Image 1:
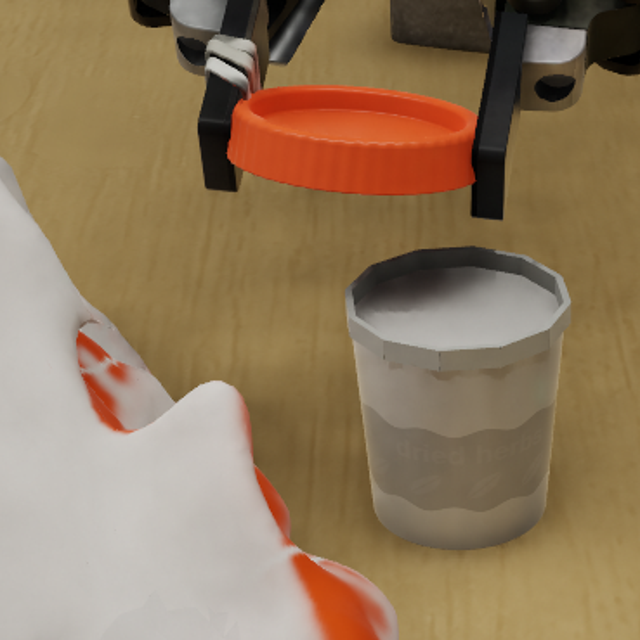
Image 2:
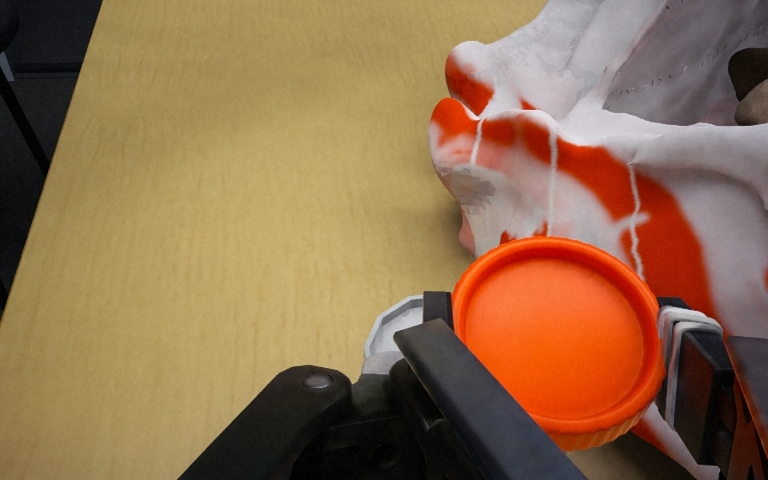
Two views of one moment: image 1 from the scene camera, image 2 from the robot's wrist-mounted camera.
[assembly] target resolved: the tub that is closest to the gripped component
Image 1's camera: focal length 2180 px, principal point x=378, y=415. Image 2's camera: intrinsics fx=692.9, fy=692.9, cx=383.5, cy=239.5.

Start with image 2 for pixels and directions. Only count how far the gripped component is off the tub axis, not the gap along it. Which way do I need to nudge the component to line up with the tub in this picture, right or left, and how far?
Left, 24.1 mm
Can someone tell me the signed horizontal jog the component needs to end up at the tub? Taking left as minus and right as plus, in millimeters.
-24.1 mm
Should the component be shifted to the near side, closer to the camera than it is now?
No
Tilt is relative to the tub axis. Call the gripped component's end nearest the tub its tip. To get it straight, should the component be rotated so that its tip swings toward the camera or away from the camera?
Toward the camera
